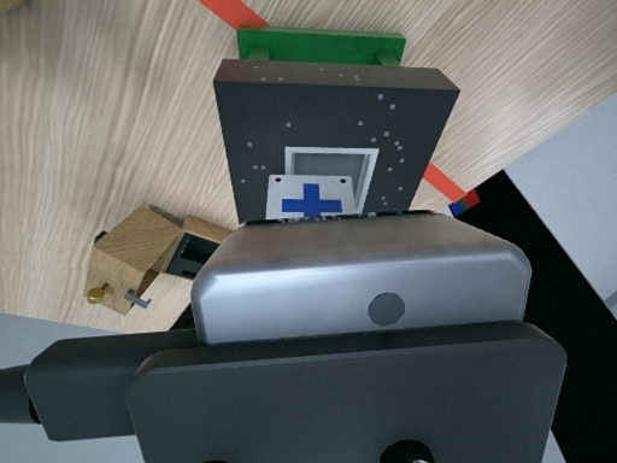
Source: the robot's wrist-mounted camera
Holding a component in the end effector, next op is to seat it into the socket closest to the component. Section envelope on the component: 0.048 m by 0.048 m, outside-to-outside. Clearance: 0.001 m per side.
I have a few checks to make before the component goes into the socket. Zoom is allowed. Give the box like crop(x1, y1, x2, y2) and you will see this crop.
crop(220, 100, 430, 310)
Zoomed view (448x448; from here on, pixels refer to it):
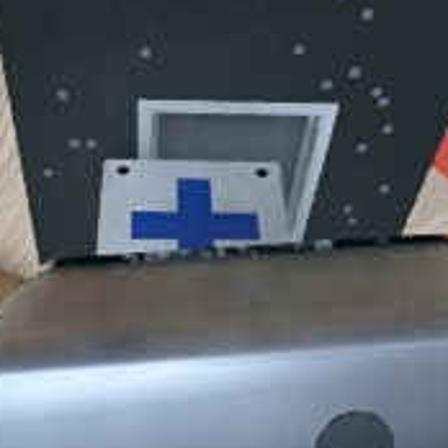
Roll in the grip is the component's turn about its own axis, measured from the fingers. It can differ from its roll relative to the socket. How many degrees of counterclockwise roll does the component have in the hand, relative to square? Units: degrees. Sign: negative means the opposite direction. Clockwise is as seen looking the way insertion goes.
1
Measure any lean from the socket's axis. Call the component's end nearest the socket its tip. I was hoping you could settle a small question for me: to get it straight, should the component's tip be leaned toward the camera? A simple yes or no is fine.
No
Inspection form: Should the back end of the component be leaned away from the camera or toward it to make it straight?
The back end should be leaned 8° toward the camera.
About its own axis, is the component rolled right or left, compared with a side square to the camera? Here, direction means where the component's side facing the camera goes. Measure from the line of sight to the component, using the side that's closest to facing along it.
right
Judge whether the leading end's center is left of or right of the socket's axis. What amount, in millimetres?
left, 14 mm
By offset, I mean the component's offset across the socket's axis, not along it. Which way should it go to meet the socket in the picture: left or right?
Right
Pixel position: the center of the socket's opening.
[228, 182]
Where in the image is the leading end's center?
[188, 214]
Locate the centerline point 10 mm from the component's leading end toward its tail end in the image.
[189, 240]
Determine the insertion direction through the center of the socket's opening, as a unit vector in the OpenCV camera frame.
[-0.05, -0.74, 0.67]
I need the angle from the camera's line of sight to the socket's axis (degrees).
39°
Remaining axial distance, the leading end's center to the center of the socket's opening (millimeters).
14 mm
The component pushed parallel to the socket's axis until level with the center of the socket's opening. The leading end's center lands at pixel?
[185, 184]
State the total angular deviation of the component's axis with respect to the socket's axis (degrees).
8°
